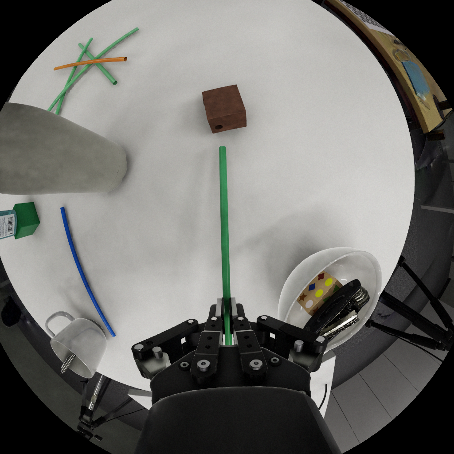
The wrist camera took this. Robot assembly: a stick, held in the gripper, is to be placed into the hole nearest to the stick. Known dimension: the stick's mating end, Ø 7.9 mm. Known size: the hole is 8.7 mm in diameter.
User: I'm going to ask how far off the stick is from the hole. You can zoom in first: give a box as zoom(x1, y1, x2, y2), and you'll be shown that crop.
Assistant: zoom(160, 100, 260, 200)
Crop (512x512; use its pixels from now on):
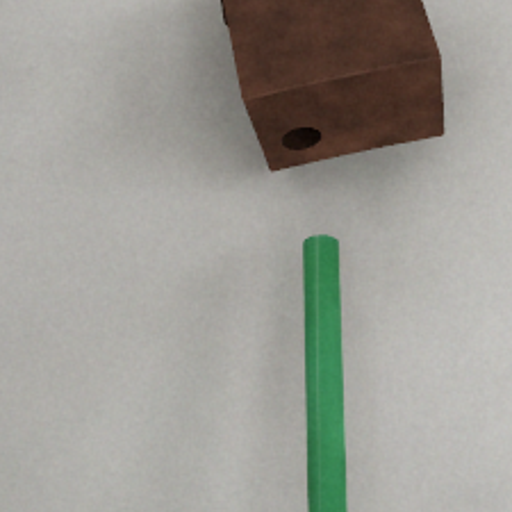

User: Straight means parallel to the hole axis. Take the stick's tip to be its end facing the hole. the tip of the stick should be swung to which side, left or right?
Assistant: left

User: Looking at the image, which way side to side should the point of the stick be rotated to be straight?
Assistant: Left

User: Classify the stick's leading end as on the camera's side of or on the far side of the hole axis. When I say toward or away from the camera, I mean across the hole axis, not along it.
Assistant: Far side
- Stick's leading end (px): [320, 243]
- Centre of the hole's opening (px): [301, 138]
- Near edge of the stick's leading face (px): [319, 234]
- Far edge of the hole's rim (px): [303, 149]
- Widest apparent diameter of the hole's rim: 40 px
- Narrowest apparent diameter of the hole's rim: 22 px
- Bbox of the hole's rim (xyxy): [281, 127, 321, 150]
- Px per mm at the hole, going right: 4.6
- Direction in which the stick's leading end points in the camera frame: [-0.03, -1.00, 0.05]
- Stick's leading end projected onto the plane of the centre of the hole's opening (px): [301, 155]
